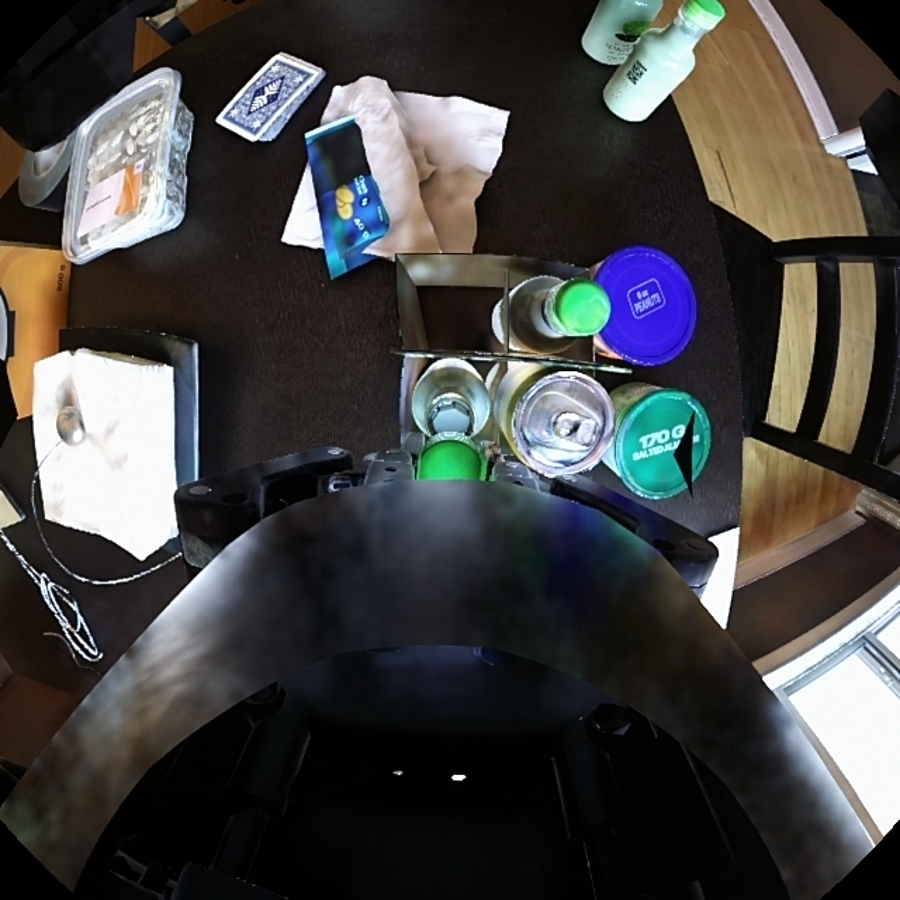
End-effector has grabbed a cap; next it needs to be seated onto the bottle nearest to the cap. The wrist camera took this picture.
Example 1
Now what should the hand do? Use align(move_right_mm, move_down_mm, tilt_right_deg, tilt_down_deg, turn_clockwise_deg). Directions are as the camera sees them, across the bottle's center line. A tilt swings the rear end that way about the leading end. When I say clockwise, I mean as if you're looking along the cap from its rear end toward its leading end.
align(0.5, -12.8, 0, 3, 0)
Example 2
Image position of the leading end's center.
(449, 460)
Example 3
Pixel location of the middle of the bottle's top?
(451, 428)
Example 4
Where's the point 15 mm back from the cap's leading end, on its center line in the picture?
(449, 469)
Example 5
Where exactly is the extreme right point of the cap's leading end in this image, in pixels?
(479, 460)
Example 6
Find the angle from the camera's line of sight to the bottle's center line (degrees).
12.5°
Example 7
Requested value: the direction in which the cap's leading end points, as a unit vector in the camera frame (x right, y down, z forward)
[0.00, -0.21, 0.98]
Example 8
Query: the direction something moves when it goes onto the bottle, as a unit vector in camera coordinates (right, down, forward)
[0.01, -0.27, 0.96]
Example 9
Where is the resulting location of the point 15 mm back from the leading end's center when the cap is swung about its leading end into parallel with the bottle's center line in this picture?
(449, 471)
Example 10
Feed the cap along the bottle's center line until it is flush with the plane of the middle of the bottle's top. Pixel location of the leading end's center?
(449, 456)
